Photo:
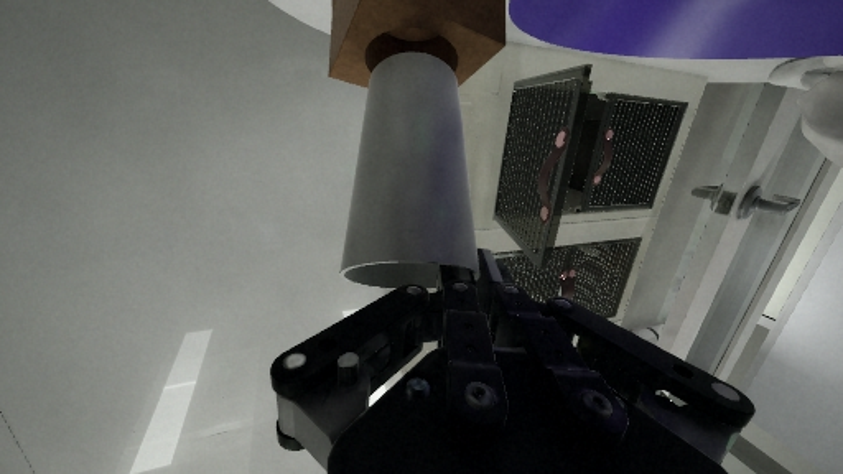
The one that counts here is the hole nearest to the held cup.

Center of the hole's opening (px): [411, 62]
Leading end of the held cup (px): [413, 89]
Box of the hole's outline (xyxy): [364, 28, 458, 89]
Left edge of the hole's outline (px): [364, 60]
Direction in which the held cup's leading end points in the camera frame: [0.01, -0.95, 0.32]
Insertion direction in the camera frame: [0.02, -0.99, 0.11]
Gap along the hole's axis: 21.8 mm
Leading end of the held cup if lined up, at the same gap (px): [410, 96]
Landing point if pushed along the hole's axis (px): [414, 55]
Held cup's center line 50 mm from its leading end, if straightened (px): [411, 172]

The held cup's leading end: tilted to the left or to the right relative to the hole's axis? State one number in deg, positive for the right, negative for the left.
0

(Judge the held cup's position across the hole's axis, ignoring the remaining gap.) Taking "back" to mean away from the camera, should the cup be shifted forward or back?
back

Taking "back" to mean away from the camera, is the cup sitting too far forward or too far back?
too far forward

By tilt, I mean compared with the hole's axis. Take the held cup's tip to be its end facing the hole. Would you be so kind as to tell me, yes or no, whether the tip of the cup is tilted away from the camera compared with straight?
Yes

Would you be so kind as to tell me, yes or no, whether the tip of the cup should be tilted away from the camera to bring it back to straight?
No
